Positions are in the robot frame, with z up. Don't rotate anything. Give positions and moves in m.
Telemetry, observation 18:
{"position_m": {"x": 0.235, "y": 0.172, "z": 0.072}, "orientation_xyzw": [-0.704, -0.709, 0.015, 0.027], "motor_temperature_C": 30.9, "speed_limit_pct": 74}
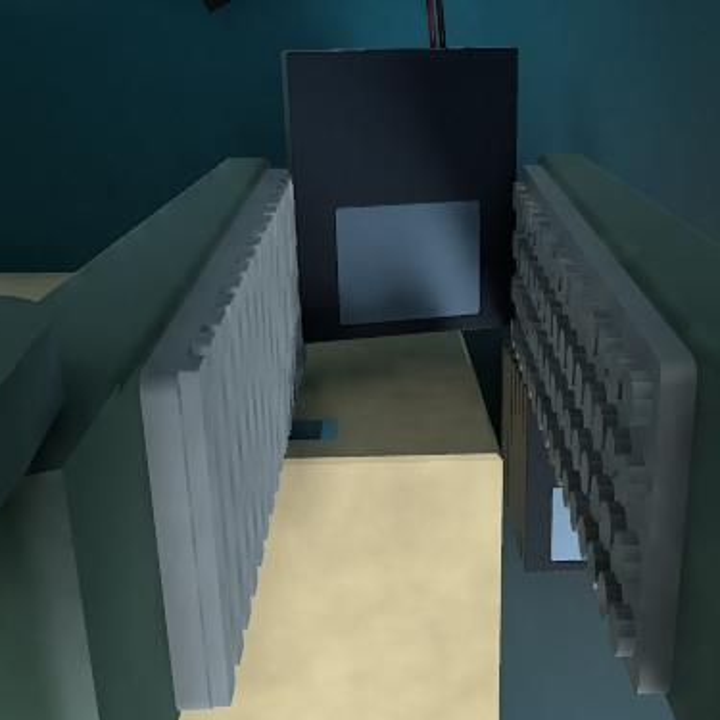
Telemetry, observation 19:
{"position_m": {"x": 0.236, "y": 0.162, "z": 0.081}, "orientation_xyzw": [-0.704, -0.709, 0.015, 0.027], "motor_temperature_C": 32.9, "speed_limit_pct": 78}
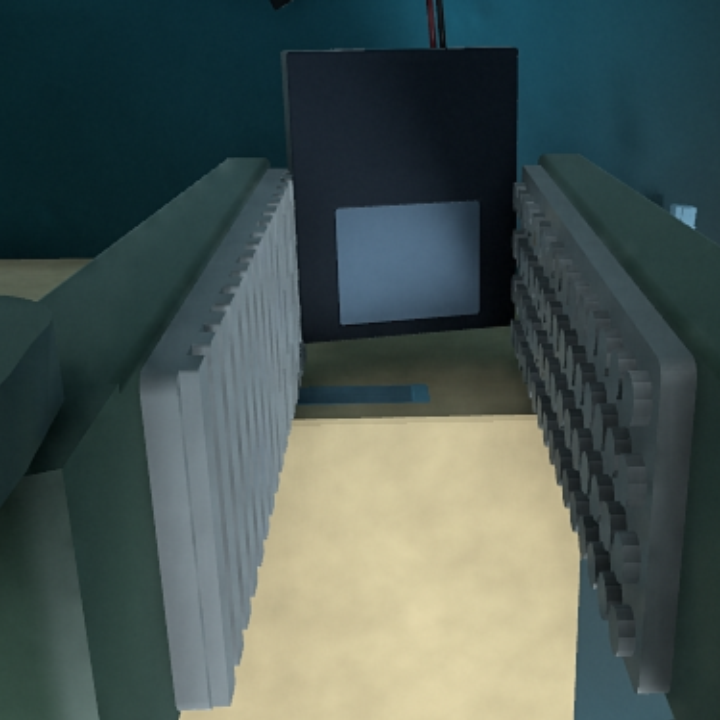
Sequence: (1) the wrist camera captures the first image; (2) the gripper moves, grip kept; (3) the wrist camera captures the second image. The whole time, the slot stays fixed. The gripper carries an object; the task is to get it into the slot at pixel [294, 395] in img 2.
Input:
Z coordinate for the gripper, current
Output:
0.081
